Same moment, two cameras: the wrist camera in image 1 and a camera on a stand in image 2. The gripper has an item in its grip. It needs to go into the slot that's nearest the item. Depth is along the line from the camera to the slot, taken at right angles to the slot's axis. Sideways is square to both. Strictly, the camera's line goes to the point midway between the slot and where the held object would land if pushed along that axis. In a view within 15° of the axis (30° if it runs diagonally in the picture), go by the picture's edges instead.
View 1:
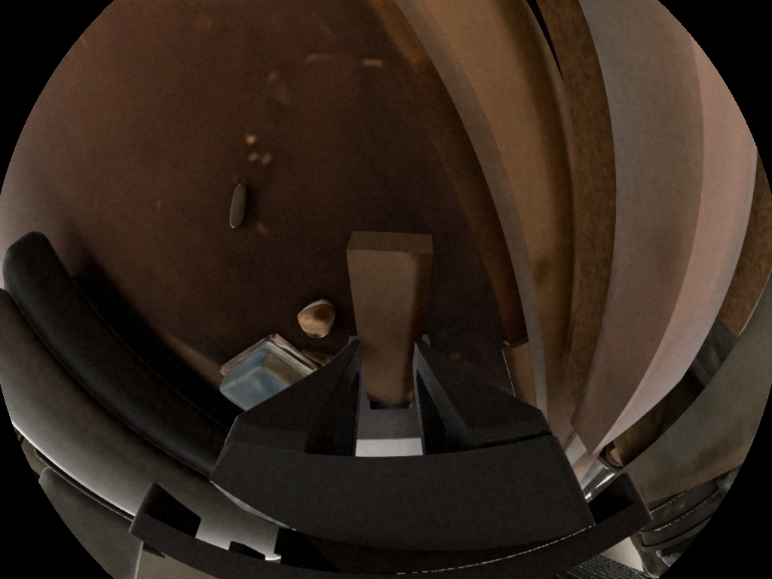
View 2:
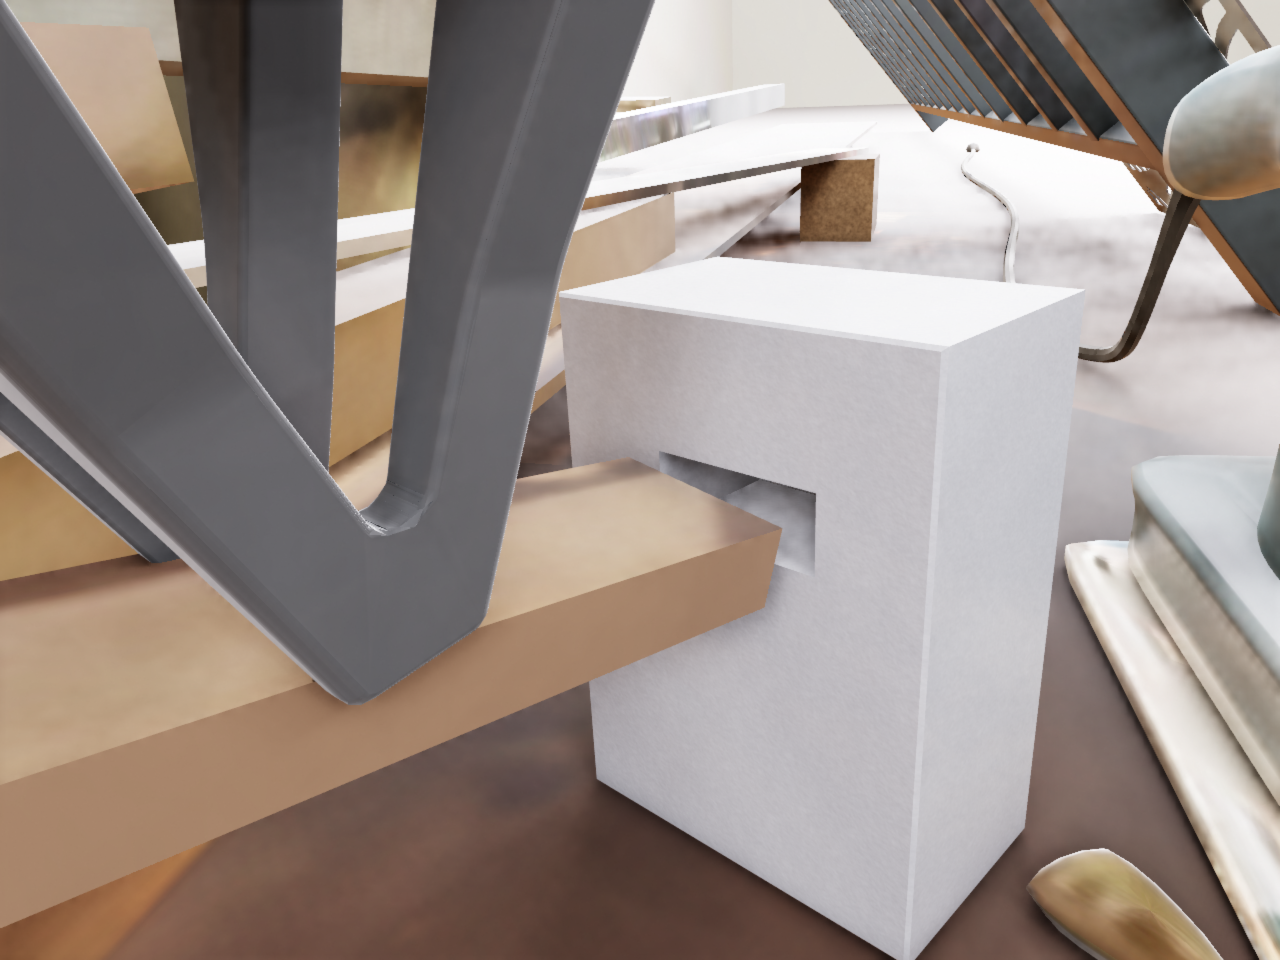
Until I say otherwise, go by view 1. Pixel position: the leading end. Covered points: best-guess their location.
(390, 394)
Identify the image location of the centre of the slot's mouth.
(390, 401)
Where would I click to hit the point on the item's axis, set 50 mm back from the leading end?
(390, 351)
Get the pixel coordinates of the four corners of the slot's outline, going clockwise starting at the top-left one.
(369, 394), (411, 393), (412, 408), (369, 409)
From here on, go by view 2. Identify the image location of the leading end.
(693, 528)
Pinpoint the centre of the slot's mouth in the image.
(732, 510)
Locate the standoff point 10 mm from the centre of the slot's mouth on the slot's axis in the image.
(686, 533)
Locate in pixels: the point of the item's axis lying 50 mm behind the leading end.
(378, 621)
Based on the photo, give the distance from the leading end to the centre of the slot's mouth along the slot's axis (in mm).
9.0 mm
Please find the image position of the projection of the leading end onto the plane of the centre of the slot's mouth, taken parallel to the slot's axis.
(734, 508)
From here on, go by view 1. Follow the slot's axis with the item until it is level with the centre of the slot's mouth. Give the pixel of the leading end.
(390, 402)
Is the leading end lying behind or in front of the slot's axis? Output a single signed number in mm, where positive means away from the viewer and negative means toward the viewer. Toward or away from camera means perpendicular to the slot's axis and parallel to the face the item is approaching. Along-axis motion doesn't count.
-0.5
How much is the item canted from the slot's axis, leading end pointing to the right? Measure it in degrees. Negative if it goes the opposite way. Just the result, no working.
+1
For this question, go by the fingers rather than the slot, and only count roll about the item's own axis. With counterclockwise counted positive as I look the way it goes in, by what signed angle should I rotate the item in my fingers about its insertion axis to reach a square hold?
7°
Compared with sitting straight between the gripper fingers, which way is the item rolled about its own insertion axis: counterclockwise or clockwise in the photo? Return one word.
clockwise
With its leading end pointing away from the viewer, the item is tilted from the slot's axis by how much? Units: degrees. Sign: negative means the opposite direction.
+9
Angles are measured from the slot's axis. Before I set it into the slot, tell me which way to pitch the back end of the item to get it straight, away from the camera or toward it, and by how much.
Away from the camera by 9°
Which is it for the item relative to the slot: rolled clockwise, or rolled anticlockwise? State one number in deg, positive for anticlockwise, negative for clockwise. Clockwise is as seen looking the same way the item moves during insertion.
-8
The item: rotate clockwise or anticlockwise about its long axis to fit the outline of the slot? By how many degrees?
anticlockwise, 8 degrees
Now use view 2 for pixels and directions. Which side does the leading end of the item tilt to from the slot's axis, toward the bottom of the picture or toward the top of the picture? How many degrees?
down, 6 degrees
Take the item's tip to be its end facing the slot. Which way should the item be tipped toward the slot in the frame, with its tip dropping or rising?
rising
